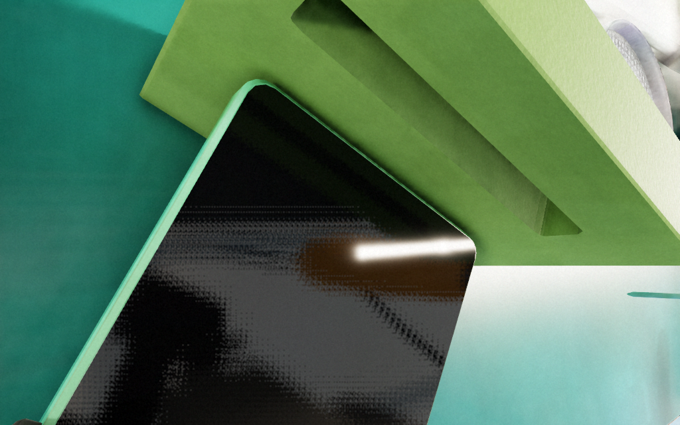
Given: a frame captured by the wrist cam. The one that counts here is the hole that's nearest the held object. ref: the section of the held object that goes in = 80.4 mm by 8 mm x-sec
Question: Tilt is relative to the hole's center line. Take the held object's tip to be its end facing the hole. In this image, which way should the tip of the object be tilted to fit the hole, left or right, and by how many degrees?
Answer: Left, 2 degrees

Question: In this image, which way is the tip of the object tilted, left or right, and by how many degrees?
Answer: Right, 2 degrees

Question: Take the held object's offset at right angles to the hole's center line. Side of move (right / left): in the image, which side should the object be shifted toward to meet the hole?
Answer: Right

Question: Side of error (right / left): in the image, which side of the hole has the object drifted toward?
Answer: Left

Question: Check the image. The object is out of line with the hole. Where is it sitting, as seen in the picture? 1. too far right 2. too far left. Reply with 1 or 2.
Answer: 2

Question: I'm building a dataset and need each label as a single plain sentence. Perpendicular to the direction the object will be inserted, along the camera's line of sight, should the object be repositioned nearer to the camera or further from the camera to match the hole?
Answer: It should be repositioned nearer to the camera.
